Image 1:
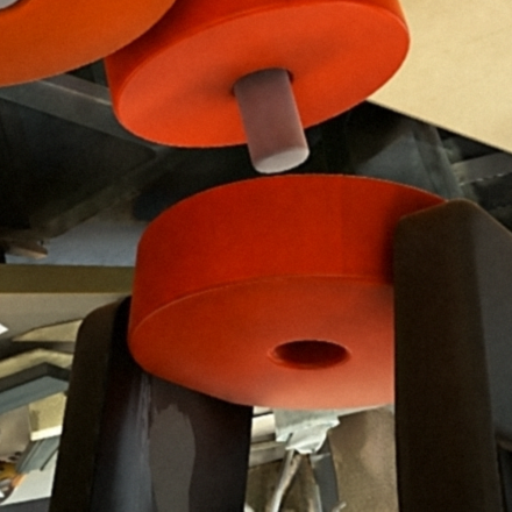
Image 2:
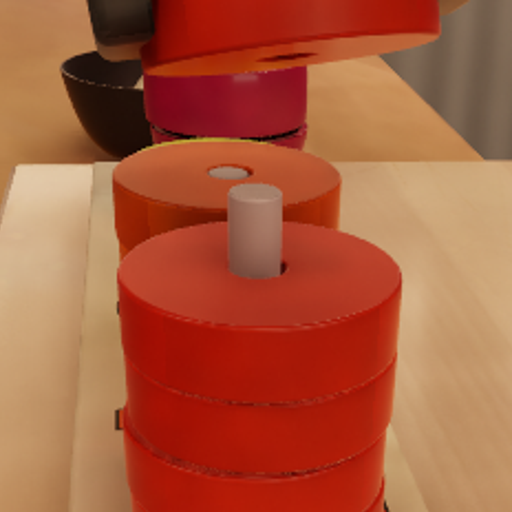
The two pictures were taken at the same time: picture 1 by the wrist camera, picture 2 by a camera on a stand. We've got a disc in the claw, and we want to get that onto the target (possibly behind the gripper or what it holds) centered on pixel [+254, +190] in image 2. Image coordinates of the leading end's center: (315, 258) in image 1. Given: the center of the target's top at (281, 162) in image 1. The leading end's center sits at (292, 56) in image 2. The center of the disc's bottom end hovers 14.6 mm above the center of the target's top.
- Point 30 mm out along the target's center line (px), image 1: (349, 418)
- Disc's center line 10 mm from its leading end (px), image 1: (315, 351)
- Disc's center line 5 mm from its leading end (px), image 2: (287, 13)
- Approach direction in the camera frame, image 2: [-0.04, 0.86, 0.52]
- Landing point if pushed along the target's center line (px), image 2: (290, 173)
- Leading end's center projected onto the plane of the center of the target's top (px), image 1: (282, 134)
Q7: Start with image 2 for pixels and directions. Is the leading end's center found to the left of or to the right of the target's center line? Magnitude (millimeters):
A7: Right, 4.5 mm
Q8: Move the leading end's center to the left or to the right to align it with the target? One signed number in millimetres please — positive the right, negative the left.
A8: -4.5
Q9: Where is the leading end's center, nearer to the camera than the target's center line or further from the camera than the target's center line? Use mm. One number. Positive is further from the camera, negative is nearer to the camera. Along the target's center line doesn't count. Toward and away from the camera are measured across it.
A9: 7.4
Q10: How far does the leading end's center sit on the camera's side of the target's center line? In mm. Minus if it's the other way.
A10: -7.4
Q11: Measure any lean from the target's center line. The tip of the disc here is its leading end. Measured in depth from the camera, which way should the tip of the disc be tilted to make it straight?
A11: Away from the camera
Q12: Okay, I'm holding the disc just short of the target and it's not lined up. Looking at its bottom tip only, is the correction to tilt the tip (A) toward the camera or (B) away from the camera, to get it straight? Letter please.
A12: B
